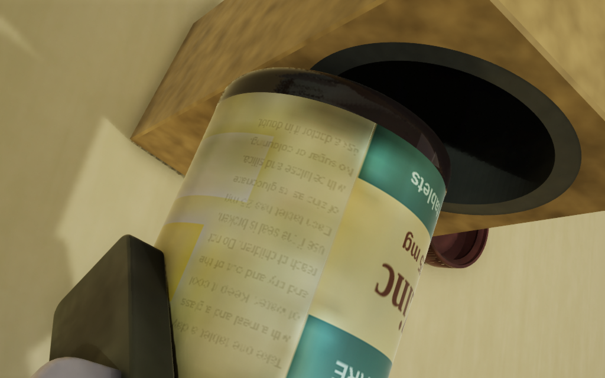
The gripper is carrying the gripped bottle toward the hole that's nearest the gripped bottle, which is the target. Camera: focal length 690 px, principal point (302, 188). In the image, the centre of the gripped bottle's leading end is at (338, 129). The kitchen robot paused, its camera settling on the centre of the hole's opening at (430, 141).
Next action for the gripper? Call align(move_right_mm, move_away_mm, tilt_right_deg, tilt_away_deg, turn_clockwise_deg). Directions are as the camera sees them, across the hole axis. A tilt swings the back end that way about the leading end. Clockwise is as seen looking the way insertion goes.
align(18.0, 1.6, 0, -6, 0)

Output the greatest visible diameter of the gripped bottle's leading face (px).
232 px

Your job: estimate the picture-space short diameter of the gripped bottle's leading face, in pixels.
98 px

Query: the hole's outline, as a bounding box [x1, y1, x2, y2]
[318, 60, 554, 204]

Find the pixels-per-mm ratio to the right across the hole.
5.0

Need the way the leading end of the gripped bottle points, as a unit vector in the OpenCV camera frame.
[0.34, -0.88, 0.33]

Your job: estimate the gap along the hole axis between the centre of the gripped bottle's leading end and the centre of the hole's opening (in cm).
0.55 cm

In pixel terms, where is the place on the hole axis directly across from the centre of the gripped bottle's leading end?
(423, 163)

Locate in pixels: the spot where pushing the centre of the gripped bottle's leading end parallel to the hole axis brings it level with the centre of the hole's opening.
(346, 108)
